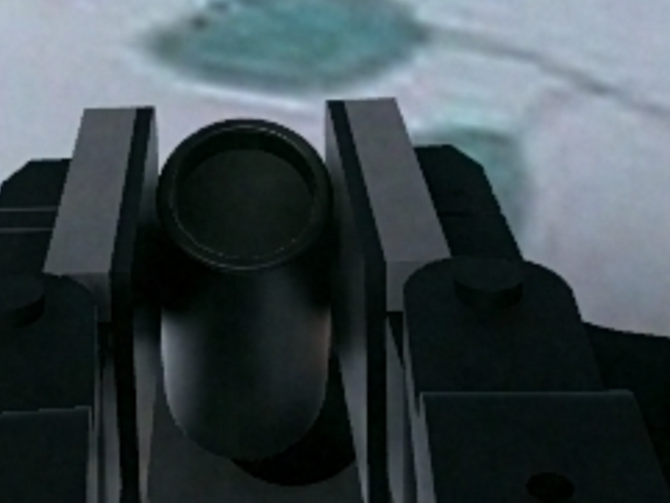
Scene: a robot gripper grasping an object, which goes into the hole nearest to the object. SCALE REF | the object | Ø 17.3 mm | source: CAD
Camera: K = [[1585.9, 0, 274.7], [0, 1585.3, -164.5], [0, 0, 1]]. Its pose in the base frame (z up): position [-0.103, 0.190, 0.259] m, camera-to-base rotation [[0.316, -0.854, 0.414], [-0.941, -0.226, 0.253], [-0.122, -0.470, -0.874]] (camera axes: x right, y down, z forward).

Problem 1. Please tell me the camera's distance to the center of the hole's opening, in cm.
18.9 cm

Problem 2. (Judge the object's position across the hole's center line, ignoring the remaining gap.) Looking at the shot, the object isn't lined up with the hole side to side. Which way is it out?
Left

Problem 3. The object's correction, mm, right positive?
5.2 mm

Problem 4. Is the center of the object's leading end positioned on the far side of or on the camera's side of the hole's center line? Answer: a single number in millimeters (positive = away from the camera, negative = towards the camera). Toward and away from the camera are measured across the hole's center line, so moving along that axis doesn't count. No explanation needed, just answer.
-1.9

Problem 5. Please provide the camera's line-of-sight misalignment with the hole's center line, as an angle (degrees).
31.9

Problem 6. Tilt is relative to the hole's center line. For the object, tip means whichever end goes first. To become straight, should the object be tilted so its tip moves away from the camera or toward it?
It should be tilted so its tip moves toward the camera.

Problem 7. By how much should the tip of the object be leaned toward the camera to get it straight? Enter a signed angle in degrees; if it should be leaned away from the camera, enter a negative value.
8.4°

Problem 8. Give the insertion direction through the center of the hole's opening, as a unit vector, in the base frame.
[-0.42, 0.00, -0.91]

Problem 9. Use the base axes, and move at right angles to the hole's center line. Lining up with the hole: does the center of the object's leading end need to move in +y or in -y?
-y

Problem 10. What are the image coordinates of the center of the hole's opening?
[291, 410]

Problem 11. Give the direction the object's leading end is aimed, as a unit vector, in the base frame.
[-0.29, 0.04, -0.96]

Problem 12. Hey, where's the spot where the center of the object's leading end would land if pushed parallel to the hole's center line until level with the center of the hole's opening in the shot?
[245, 423]

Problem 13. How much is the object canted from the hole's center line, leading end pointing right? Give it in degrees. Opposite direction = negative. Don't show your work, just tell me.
+0.4

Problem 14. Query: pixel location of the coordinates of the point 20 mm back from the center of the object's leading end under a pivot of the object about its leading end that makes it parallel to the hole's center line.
[247, 267]

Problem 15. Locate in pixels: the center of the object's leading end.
[245, 381]

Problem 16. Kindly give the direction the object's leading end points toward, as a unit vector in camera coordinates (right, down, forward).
[-0.01, 0.69, 0.73]
